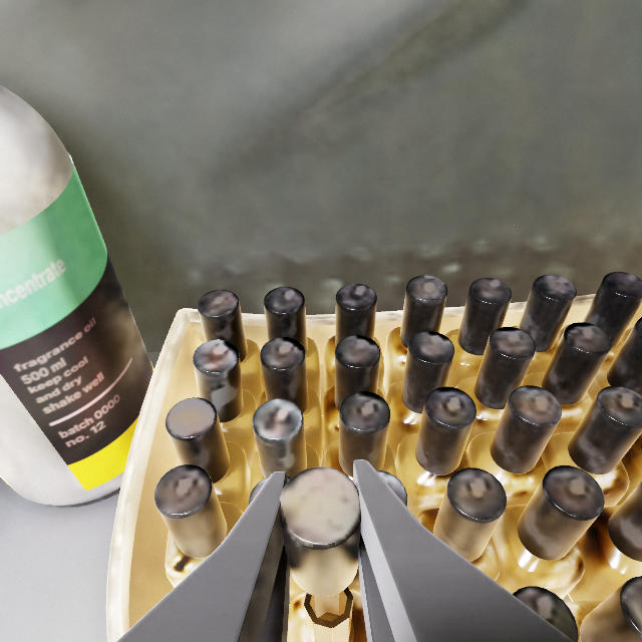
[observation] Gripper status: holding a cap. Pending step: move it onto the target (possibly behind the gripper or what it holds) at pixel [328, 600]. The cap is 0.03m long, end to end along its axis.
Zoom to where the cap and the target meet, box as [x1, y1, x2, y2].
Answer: [220, 422, 440, 642]
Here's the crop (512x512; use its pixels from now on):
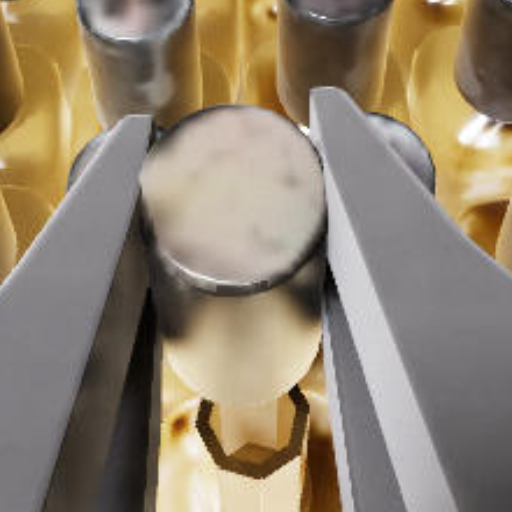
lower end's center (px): (241, 321)
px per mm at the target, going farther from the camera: 10.7
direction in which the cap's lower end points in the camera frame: [0.03, 0.69, 0.72]
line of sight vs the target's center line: 16°
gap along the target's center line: 14 mm
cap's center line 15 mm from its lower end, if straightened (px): (238, 257)

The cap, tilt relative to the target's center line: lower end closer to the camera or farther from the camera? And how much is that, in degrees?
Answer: 1° farther

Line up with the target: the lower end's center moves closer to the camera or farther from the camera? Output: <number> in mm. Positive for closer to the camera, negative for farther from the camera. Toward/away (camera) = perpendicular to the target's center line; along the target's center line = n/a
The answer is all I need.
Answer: 4

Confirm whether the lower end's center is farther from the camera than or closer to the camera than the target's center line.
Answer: farther
